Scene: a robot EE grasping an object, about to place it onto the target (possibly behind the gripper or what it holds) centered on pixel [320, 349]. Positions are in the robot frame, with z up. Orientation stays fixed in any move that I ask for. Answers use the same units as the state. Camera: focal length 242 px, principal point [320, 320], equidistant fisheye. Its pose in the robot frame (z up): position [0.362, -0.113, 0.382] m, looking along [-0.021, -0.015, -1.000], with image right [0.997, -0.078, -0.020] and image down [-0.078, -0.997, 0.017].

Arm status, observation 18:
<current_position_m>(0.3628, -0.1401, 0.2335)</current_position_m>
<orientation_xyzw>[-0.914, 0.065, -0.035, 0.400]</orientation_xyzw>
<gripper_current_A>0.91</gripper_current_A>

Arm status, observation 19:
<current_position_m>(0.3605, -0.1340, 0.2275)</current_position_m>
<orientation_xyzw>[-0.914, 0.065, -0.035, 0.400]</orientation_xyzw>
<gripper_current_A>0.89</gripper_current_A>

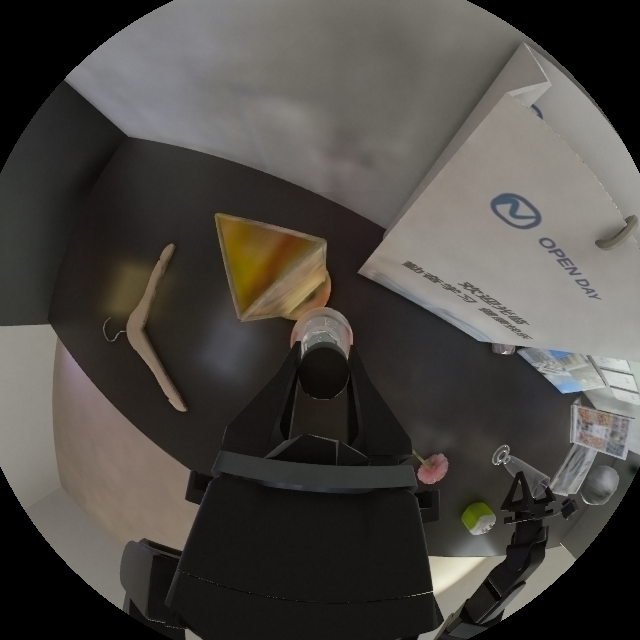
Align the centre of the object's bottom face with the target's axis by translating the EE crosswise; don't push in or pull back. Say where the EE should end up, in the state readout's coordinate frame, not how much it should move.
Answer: (0.3584, -0.1269, 0.2275)
